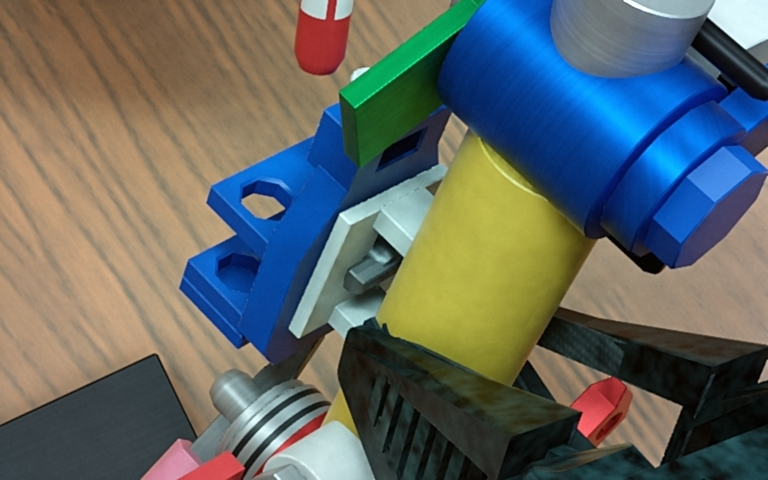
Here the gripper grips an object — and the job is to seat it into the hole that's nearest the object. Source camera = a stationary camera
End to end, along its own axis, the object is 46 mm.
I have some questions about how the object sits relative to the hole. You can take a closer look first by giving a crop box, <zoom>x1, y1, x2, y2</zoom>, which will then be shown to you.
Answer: <zoom>130, 20, 430, 320</zoom>
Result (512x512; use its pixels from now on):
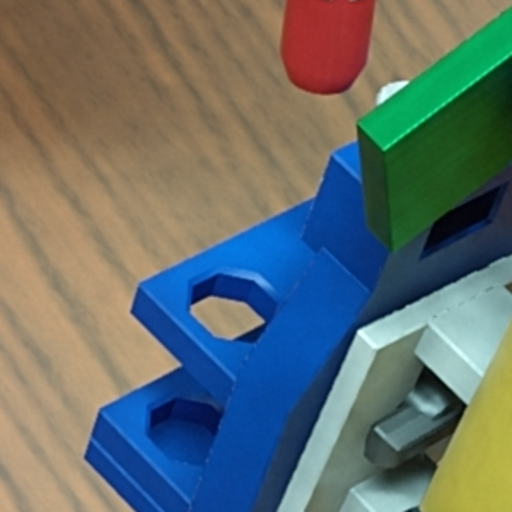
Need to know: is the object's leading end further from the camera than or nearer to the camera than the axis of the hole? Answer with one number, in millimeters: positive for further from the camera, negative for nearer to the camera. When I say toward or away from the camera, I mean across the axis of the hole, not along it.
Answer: 0
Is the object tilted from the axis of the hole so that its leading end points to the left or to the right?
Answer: Right
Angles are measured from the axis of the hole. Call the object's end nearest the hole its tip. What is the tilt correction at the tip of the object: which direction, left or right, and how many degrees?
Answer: Left, 10.8°
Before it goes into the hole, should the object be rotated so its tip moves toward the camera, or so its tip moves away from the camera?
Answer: It should be rotated so its tip moves away from the camera.
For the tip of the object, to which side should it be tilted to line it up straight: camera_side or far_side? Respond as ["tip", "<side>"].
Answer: ["tip", "far_side"]
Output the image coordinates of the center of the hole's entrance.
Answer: (235, 304)
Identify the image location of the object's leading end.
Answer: (320, 79)
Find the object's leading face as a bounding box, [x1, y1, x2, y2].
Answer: [281, 58, 358, 99]
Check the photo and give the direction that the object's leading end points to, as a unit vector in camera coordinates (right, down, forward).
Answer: [-0.14, 0.80, 0.59]
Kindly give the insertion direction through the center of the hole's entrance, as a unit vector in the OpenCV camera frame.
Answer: [-0.29, 0.66, 0.70]
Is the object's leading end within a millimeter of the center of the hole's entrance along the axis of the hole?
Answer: No
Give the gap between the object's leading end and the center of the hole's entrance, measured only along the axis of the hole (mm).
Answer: 34 mm
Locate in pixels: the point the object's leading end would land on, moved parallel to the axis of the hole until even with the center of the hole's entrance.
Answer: (236, 305)
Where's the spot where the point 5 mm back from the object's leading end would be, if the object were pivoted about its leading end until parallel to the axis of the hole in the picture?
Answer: (333, 43)
